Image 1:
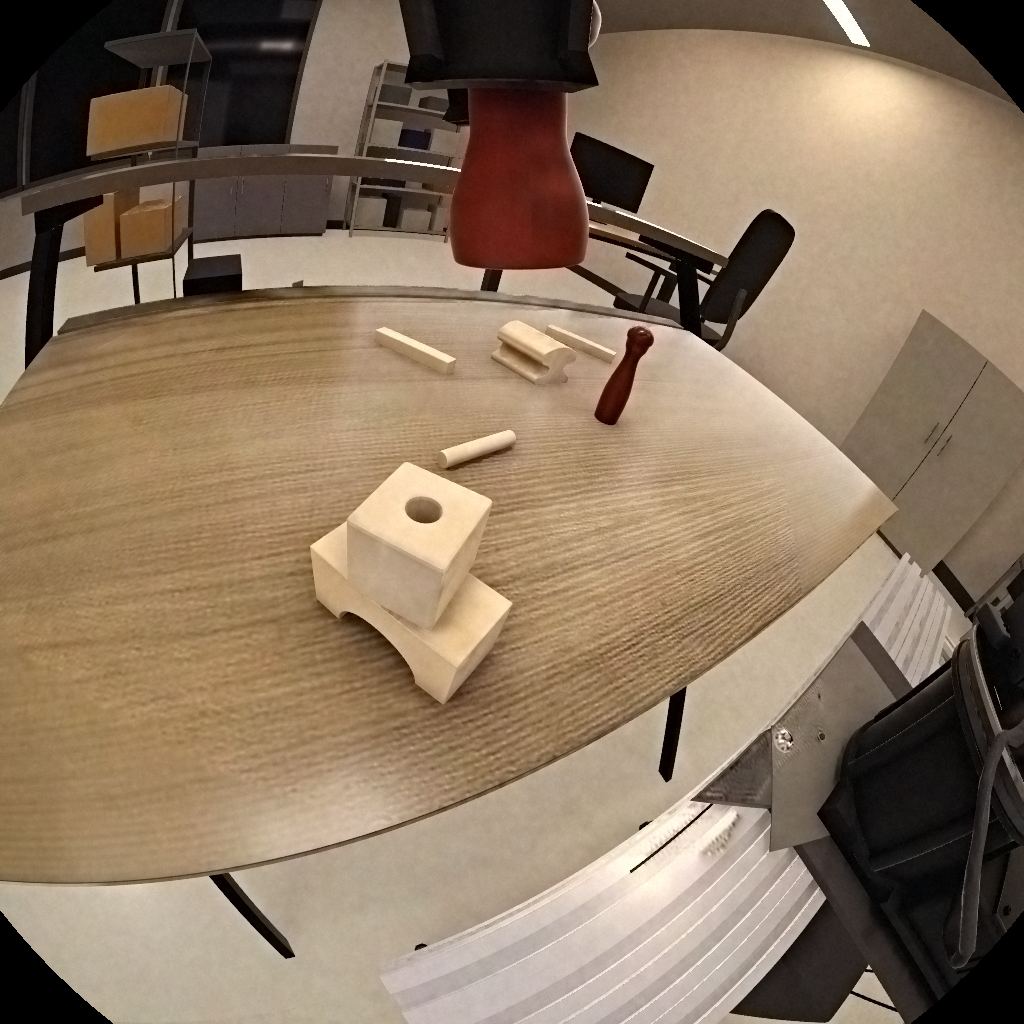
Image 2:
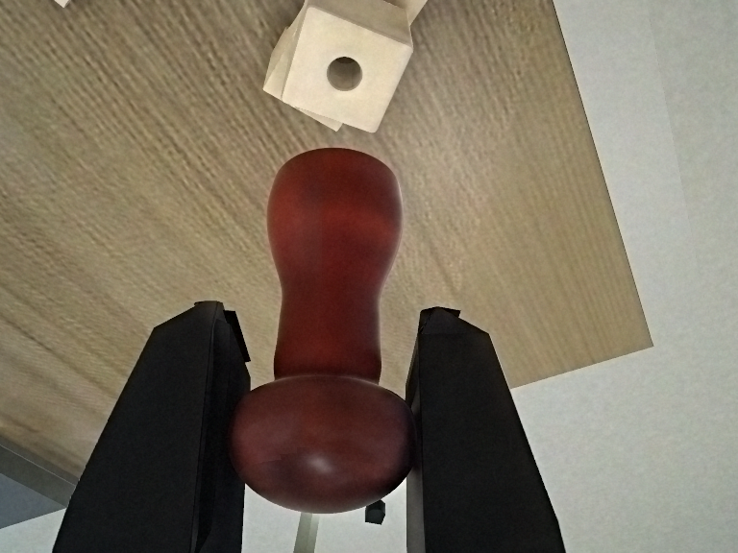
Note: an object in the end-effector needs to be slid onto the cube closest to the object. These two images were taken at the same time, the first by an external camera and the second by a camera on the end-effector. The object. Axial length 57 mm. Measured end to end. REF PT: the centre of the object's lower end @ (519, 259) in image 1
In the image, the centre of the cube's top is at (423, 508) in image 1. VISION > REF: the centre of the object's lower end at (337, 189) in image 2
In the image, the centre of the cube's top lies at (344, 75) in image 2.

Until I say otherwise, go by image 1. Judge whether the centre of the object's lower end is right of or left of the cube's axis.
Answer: Right
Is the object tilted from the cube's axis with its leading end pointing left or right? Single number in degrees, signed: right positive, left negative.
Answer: 15.5
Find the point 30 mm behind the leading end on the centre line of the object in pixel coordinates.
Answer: (517, 103)
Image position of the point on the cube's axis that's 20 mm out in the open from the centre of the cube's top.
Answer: (434, 446)
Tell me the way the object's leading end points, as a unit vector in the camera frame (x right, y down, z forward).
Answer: [0.01, 0.75, 0.66]
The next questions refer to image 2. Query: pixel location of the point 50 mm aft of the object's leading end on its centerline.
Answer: (322, 459)
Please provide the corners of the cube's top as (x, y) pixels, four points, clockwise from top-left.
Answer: (307, 4), (416, 48), (375, 136), (277, 102)
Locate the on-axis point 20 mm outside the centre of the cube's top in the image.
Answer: (343, 110)
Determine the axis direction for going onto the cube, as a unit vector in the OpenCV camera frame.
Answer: [-0.02, -0.69, 0.72]
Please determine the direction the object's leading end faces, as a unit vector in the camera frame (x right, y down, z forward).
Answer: [0.01, -0.86, 0.51]
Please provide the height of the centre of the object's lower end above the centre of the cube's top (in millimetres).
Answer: 65.5 mm
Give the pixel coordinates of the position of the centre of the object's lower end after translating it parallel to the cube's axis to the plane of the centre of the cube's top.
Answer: (342, 47)
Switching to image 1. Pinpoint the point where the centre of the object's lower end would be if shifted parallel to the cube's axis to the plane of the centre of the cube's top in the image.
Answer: (453, 512)
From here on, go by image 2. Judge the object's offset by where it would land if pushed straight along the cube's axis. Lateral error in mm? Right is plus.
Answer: -0.7 mm
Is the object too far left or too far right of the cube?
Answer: left
